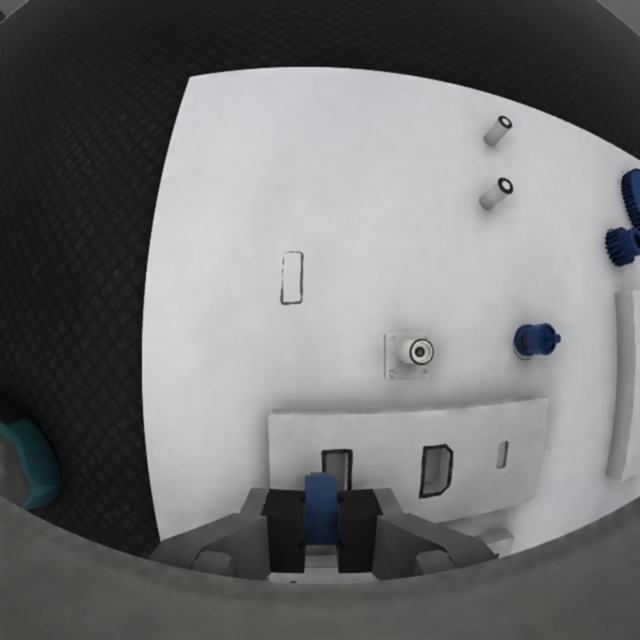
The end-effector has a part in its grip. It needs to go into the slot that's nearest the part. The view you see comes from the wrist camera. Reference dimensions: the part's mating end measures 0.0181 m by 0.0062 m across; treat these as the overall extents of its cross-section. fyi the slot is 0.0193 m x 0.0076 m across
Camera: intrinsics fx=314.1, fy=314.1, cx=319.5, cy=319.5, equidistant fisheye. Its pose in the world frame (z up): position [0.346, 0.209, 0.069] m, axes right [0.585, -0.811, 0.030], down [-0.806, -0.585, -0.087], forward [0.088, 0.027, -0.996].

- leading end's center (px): (319, 498)

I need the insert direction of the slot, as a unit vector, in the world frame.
[0.00, 0.00, -1.00]
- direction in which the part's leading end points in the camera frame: [-0.02, 0.23, 0.97]

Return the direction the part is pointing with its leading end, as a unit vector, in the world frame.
[-0.11, -0.10, -0.99]
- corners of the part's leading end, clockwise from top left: (310, 472), (329, 472), (329, 522), (310, 522)

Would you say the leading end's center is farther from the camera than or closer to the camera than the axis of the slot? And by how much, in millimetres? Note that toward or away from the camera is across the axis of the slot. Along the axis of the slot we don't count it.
farther, 2.4 mm

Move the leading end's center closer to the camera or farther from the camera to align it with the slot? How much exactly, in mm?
closer, 2.4 mm

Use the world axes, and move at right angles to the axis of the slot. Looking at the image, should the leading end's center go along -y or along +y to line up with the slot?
-y

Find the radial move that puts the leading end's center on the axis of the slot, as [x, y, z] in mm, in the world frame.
[6.2, -3.2, 0.0]
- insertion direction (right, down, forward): [-0.03, 0.09, 1.00]

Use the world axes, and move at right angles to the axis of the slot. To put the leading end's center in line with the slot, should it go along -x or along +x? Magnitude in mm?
+x, 6.2 mm
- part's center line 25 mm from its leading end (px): (321, 528)
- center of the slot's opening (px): (337, 478)

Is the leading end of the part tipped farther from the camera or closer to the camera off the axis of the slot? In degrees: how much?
farther, 9 degrees

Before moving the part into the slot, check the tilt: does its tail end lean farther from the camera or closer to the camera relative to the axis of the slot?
closer
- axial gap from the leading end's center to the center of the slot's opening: 8.9 mm
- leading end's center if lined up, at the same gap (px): (339, 489)
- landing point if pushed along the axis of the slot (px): (319, 486)
